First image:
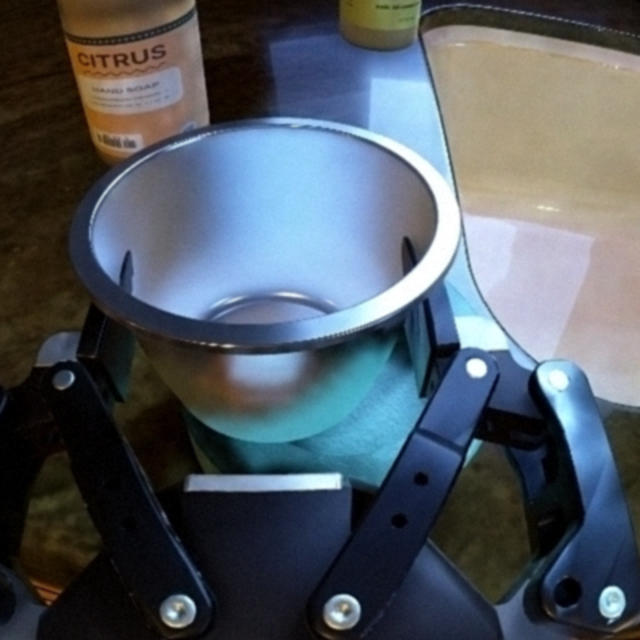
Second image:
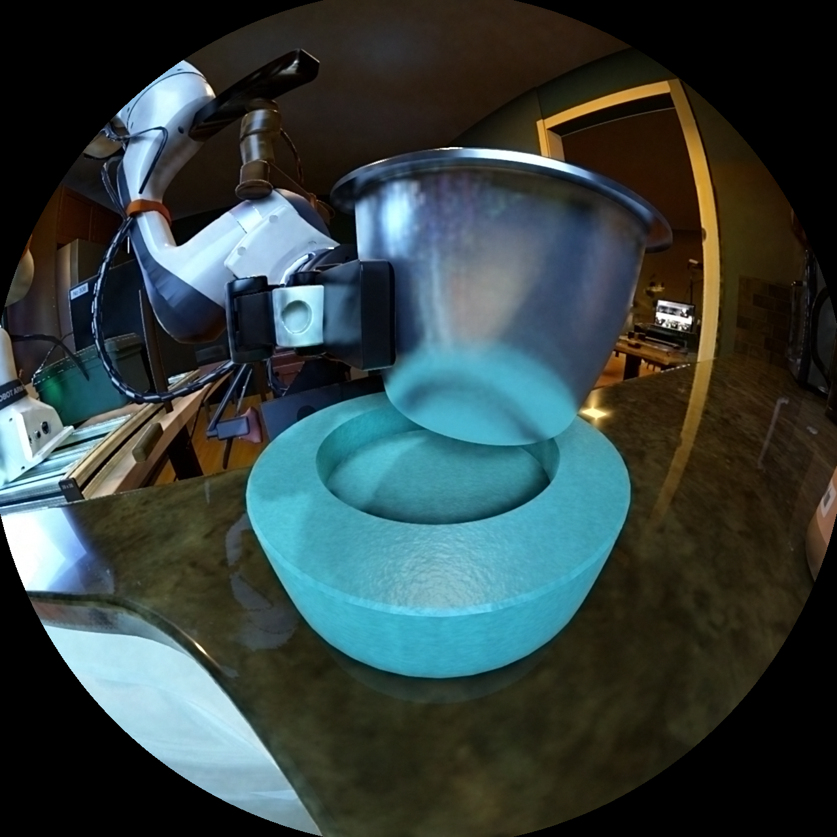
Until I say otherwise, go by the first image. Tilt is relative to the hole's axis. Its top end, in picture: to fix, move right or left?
right
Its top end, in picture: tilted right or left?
left
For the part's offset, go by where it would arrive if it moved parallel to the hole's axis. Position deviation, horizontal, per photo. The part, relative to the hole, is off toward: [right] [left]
Left
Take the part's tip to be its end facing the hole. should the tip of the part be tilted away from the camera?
yes
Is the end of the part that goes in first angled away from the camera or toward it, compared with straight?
toward
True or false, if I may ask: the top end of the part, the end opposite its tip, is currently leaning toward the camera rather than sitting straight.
False
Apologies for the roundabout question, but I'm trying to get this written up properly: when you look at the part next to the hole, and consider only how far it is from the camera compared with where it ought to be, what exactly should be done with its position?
Move it farther from the camera
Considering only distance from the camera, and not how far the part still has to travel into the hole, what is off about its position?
It is too close to the camera
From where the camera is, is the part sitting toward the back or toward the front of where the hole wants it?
front
